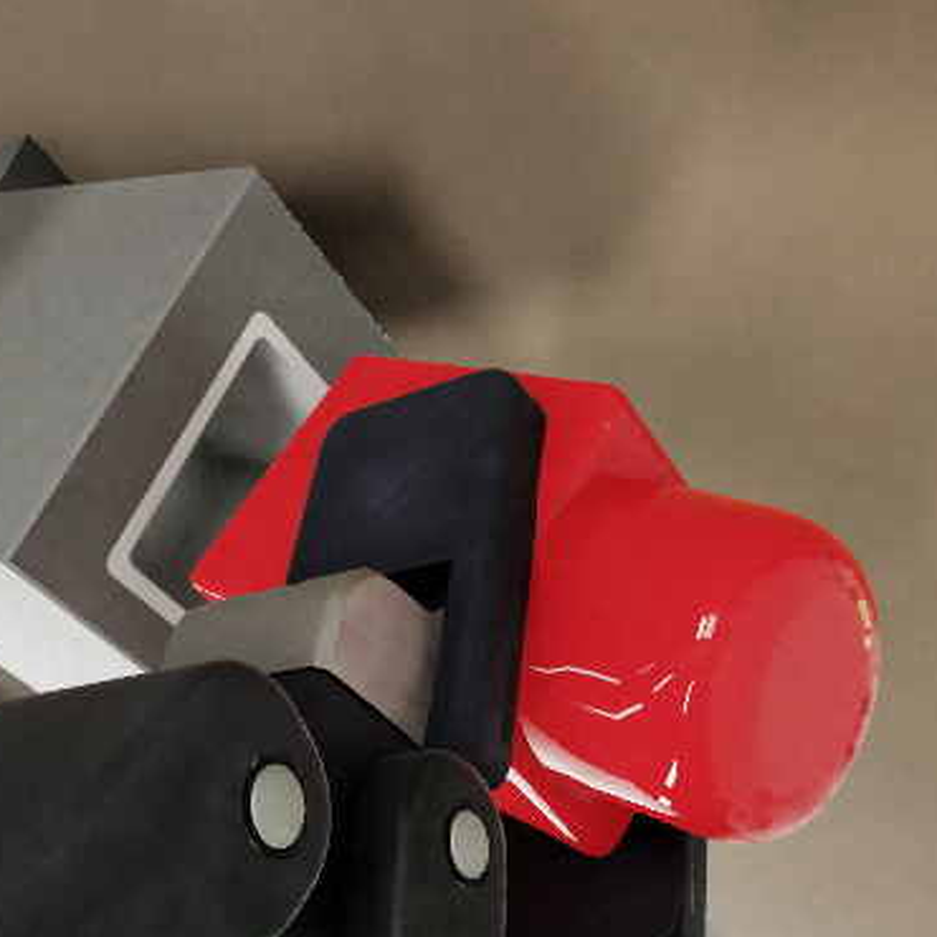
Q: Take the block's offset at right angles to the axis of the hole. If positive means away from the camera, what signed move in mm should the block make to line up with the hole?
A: +4 mm
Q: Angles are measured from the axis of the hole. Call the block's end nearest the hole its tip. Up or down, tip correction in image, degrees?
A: Down 5°
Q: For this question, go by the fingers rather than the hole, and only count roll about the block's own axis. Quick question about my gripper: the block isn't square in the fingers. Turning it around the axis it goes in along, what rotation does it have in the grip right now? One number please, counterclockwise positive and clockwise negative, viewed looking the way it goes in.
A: -2°
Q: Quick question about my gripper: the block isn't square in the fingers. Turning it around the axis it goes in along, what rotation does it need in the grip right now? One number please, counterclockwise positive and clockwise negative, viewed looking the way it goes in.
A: 2°
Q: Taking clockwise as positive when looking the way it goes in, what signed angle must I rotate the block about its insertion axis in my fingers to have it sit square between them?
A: -2°
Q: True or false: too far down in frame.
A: True
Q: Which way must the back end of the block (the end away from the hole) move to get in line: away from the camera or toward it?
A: Away from the camera
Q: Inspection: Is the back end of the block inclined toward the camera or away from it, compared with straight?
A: The back end is inclined 10° toward the camera.
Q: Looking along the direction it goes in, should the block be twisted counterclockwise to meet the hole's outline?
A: Yes.
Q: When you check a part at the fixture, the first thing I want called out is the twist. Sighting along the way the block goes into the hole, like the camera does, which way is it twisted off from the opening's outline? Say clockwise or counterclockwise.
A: clockwise
